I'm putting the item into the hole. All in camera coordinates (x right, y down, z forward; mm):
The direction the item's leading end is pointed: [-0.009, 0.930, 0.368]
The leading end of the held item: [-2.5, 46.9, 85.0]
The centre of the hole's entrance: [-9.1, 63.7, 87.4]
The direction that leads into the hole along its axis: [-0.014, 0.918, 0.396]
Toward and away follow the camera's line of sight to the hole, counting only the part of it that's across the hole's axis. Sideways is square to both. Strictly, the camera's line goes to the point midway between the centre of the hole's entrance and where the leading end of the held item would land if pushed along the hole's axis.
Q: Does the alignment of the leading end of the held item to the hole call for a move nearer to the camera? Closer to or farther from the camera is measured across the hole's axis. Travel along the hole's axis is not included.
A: yes

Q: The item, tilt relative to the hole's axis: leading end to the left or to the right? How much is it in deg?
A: 0°

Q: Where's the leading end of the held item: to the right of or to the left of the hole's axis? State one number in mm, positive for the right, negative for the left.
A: 6.7
